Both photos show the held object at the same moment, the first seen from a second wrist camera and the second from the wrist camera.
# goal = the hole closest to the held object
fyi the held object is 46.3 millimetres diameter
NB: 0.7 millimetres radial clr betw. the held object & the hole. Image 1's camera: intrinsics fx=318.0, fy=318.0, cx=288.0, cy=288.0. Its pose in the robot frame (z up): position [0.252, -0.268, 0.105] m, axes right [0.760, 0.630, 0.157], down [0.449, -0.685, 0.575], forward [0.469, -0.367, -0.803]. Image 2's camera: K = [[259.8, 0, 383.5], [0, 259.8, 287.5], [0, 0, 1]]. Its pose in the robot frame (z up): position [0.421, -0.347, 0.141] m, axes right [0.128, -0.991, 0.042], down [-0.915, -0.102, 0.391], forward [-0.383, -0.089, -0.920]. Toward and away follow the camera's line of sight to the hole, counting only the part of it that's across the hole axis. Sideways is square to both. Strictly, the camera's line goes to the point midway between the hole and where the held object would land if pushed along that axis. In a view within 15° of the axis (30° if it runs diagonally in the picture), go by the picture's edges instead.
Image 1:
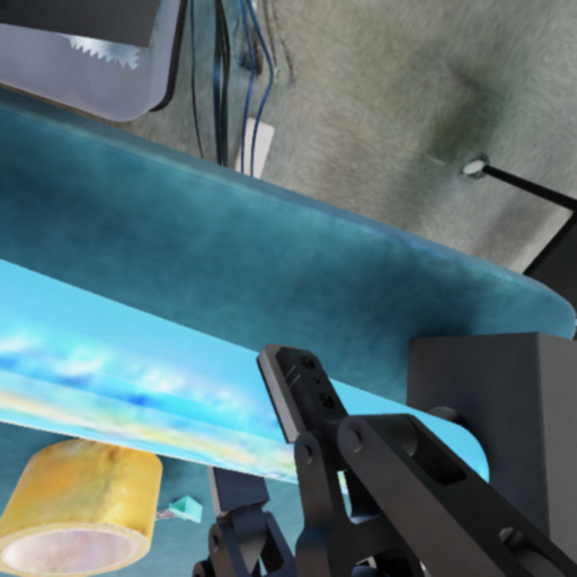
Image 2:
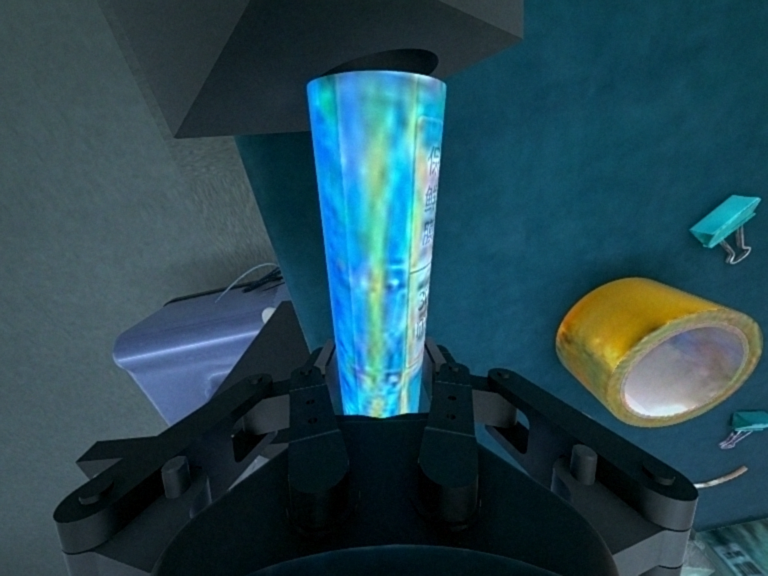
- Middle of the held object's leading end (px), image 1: (448, 466)
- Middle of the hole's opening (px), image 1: (445, 450)
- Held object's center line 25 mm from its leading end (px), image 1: (416, 457)
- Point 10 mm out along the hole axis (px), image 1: (432, 449)
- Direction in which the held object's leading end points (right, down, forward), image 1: [0.85, 0.39, 0.36]
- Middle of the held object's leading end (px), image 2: (376, 88)
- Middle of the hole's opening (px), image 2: (372, 82)
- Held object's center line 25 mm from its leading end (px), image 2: (377, 169)
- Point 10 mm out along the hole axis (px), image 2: (378, 113)
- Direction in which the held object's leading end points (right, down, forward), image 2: [0.00, -0.89, -0.46]
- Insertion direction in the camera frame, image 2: [-0.20, -0.90, -0.39]
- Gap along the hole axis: 4.4 mm
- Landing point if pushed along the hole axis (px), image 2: (374, 72)
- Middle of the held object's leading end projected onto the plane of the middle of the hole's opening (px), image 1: (454, 466)
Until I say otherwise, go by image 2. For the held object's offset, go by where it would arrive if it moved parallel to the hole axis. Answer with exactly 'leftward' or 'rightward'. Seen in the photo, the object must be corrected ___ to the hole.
leftward
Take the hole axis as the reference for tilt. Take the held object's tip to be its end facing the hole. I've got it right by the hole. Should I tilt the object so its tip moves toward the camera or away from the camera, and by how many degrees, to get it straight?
Tip away from the camera, 3°
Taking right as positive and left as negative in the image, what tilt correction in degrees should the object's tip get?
-12°
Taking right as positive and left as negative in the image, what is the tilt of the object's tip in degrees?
12°
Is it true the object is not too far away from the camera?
Yes
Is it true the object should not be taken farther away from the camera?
No
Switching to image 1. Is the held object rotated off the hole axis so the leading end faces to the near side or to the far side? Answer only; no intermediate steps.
Far side
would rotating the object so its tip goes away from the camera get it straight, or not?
no
